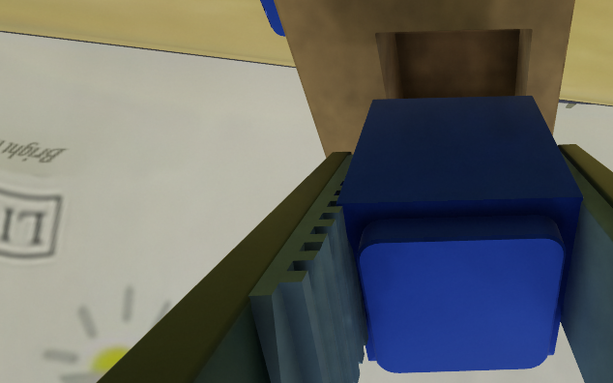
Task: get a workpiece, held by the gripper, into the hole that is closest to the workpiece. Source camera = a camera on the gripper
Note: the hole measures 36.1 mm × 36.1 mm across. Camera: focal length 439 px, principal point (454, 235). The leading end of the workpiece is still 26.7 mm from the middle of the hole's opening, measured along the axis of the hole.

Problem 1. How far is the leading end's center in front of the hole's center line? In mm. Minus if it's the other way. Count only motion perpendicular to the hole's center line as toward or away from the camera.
0.0

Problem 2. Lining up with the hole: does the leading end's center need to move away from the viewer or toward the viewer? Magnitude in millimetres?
0.0 mm

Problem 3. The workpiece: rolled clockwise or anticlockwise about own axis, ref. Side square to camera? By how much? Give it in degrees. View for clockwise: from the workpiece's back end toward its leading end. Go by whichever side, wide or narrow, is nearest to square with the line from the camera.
Clockwise, 2°

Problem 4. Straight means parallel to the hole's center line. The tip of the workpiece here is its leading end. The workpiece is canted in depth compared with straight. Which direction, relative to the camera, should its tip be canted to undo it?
Toward the camera

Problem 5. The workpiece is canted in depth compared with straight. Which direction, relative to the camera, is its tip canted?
Away from the camera

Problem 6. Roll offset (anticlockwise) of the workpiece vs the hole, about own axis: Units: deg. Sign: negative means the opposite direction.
-1

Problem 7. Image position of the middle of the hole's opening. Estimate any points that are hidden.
(455, 100)

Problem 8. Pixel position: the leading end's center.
(453, 168)

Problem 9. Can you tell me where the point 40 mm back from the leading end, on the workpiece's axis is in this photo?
(461, 297)

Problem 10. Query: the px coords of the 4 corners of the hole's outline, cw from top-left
(374, 32), (532, 28), (520, 153), (396, 155)

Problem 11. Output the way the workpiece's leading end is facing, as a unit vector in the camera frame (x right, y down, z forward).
[-0.03, -0.59, 0.80]

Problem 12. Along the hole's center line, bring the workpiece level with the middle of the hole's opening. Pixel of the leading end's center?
(456, 100)
